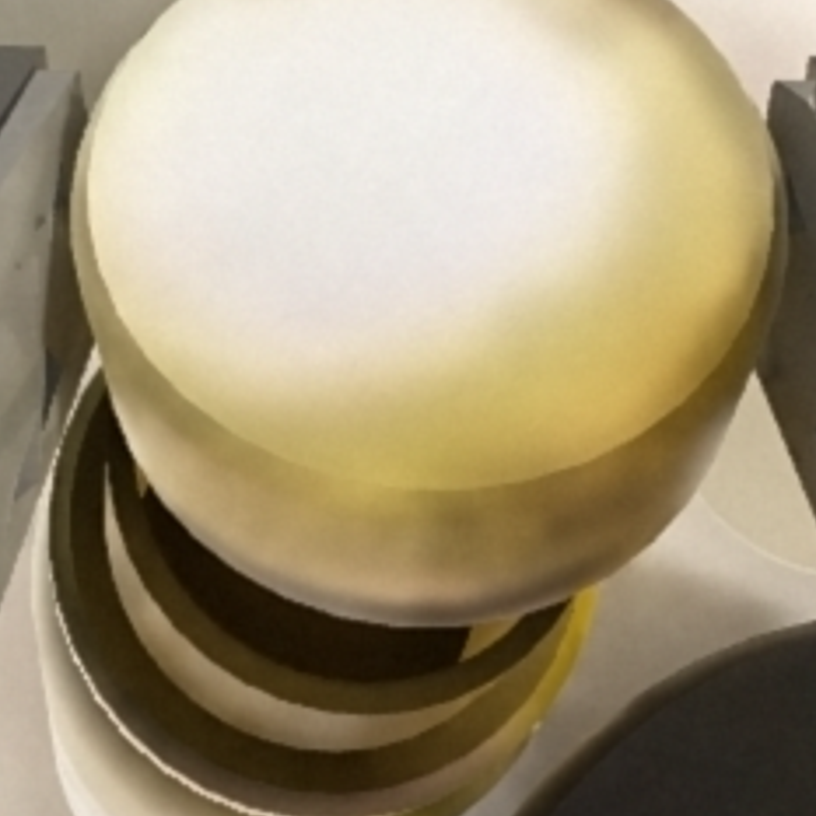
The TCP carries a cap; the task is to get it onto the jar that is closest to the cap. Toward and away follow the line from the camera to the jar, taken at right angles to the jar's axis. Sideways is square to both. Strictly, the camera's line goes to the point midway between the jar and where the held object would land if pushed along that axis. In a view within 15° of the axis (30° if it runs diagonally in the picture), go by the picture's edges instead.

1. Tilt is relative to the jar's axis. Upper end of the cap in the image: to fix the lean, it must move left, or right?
right
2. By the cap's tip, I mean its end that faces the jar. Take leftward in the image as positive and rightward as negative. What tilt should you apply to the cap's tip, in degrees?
10°
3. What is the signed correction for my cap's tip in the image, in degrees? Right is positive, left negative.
-10°
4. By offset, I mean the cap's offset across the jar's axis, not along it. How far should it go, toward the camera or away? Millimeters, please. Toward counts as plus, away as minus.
+5 mm
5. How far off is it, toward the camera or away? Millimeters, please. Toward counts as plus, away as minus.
-5 mm
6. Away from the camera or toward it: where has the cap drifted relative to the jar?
Away from it
